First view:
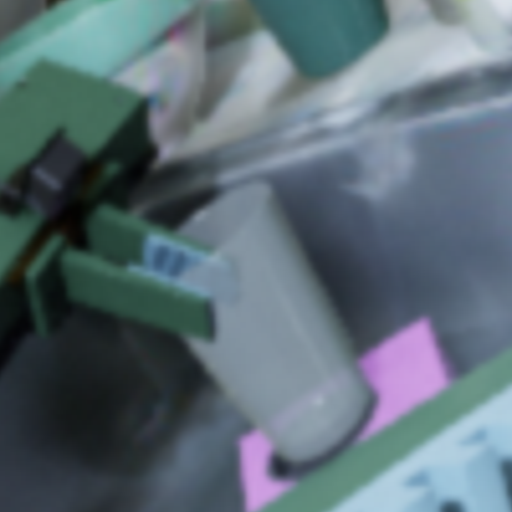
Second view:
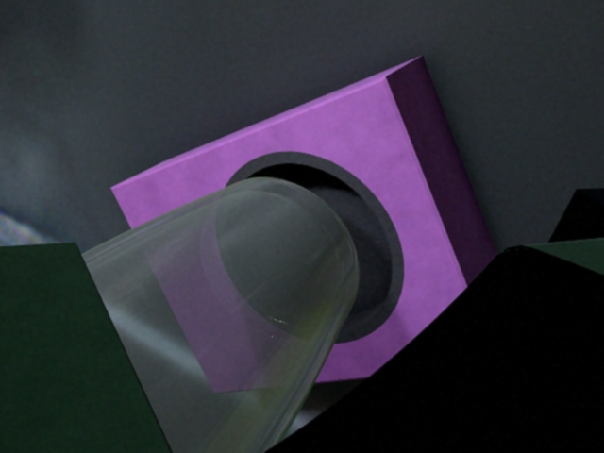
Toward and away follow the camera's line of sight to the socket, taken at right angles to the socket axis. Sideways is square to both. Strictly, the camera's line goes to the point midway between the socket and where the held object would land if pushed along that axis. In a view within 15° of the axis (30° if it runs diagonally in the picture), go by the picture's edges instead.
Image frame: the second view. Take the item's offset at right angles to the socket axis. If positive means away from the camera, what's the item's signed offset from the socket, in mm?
+4 mm

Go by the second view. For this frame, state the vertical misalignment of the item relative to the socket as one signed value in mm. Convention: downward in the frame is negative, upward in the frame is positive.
+4 mm
